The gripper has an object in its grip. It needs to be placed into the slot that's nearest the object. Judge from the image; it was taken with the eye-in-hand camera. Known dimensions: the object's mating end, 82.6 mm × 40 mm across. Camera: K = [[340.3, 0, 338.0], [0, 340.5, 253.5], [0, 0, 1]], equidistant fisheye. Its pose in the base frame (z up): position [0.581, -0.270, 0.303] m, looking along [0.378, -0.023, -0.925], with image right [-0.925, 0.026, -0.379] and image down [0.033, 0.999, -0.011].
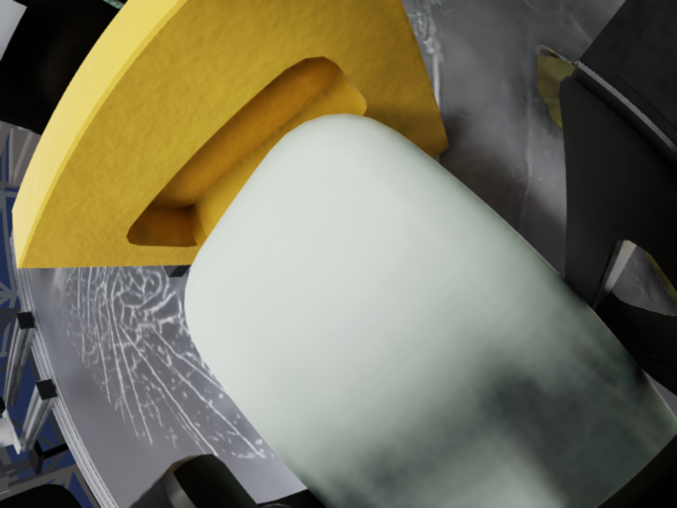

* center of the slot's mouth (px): x=240, y=172
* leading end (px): x=261, y=208
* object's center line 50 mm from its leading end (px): x=372, y=327
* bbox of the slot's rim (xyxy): [116, 43, 374, 247]
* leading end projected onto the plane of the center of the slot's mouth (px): x=249, y=183
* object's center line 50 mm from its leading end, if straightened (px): x=337, y=353
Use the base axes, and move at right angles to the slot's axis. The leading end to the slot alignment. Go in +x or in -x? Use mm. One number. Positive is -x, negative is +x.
+2.6
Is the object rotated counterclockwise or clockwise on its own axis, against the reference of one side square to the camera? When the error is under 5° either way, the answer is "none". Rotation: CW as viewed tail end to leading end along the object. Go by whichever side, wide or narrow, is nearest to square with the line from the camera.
counterclockwise
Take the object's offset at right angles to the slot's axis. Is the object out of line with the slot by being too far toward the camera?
No
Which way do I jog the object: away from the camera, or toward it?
toward
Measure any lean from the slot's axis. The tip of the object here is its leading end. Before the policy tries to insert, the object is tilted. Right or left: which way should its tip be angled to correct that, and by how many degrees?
Right, 13 degrees
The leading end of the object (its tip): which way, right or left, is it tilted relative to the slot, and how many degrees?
Left, 13°
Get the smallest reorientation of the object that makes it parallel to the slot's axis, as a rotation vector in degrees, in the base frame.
[-2, -1, -16]
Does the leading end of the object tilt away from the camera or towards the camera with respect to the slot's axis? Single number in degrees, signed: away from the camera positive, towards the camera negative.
+9
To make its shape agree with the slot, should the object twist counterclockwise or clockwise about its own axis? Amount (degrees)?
counterclockwise, 1°
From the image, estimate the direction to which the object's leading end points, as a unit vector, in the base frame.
[0.71, -0.71, -0.03]
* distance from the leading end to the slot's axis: 8.6 mm
